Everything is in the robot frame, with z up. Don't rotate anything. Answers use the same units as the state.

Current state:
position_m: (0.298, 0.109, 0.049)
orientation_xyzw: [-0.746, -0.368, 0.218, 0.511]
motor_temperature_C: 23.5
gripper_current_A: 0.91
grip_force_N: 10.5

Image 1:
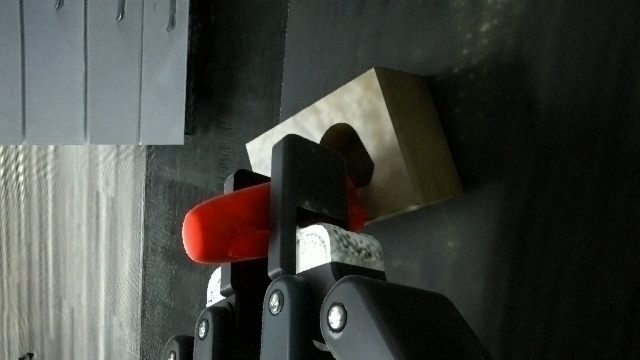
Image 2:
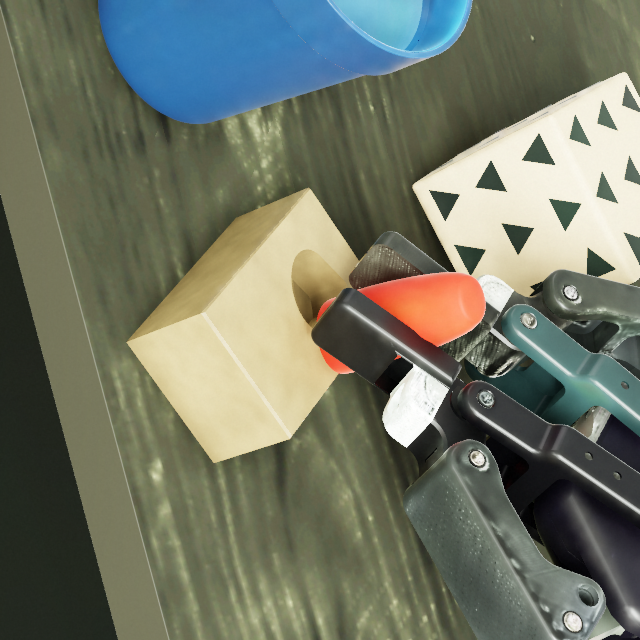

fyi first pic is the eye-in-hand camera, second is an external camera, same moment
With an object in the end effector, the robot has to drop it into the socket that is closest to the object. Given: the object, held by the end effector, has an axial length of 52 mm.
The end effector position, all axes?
(0.298, 0.109, 0.049)

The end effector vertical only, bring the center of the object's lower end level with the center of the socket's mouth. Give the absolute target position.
(0.298, 0.109, 0.048)

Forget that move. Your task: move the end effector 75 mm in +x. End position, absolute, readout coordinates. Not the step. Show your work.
Now at (0.298, 0.109, 0.049)
Move by (0.075, 0.000, 0.000)
x: 0.298 + 0.075 = 0.373
y: 0.109 + 0.000 = 0.109
z: 0.049 + 0.000 = 0.049
Answer: (0.373, 0.109, 0.049)
